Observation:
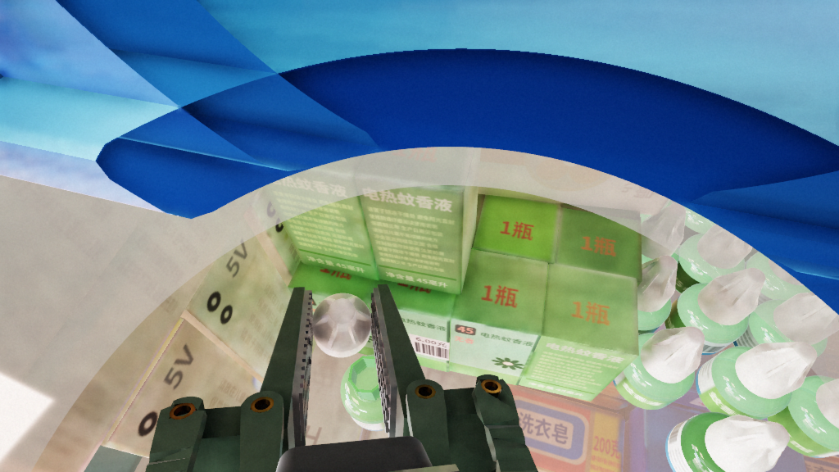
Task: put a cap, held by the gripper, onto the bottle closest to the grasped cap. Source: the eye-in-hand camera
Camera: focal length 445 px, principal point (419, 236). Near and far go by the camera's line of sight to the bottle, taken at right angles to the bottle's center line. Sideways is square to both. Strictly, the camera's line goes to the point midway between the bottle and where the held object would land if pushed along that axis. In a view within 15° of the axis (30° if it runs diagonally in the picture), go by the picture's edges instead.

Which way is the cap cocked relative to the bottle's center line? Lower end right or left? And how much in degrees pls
4° left

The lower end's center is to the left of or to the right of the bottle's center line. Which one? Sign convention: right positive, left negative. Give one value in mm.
-1.4

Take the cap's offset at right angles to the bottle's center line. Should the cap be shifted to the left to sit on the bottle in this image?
No

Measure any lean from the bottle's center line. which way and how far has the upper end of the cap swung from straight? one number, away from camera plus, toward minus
-16°

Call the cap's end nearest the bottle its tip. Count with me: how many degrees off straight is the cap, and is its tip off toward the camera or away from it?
16 degrees, away from the camera.

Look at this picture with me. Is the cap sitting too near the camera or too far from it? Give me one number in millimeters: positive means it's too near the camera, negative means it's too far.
-8.1 mm

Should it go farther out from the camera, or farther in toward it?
Farther in toward the camera, 8.1 mm.
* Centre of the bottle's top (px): (367, 374)
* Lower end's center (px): (342, 328)
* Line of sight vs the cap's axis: 10°
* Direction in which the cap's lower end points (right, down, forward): [-0.16, 0.37, 0.92]
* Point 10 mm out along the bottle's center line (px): (364, 368)
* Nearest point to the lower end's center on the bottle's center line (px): (351, 341)
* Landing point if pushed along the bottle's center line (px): (359, 362)
